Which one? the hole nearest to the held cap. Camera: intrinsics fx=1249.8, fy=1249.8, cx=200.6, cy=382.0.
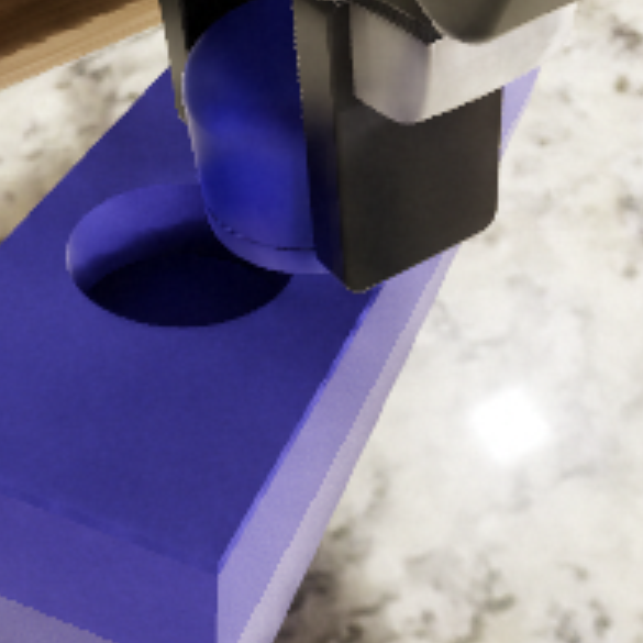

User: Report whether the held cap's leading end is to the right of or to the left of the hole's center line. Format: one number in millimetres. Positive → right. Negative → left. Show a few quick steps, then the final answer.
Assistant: Leading end at (323, 192), hole at (181, 250)
Gap along the axis ≈ 12.6 mm
Pushed straight in, it lands at (317, 268)
Its miss has a component of 135.9 px right
Scale that way ≈ 7.33 px/mm
Offset = 135.9 / 7.33 = 18.5 mm
Final answer: 18.5

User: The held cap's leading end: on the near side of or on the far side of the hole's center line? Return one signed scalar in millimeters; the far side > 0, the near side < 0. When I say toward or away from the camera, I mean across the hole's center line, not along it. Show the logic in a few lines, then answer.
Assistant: Leading end at (323, 192), hole at (181, 250)
Gap along the axis ≈ 12.6 mm
Pushed straight in, it lands at (317, 268)
Its miss has a component of 12.4 px to the near side
Scale that way ≈ 4.61 px/mm
Offset = 12.4 / 4.61 = 2.7 mm
Final answer: -2.7

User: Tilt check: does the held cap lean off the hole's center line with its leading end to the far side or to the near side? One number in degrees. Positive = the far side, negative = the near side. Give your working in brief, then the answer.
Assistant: Leading end at (323, 192)
10 mm back along its center line: (315, 129)
If it were straight, that would be at (330, 125)
The difference has a component of 3.5 px to the near side
At about 4.51 px/mm, that's 3.5 / 4.51 = 0.8 mm
Its back end leans asin(0.8 / 10) = 5° that way, so its leading end points to the far side
Final answer: 5

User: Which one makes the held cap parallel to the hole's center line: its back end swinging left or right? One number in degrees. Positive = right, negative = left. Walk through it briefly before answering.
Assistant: Leading end at (323, 192)
10 mm back along its center line: (315, 129)
If it were straight, that would be at (330, 125)
The difference has a component of 14.8 px left
At about 8.17 px/mm, that's 14.8 / 8.17 = 1.8 mm
Its back end leans asin(1.8 / 10) = 10° that way, so its leading end points right
Final answer: 10
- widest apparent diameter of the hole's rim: 231 px
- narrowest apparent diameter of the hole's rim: 144 px
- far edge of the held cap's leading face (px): (321, 119)
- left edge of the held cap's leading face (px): (207, 204)
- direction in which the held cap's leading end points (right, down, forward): [0.18, 0.65, 0.74]
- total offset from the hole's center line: 18.7 mm
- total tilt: 11°
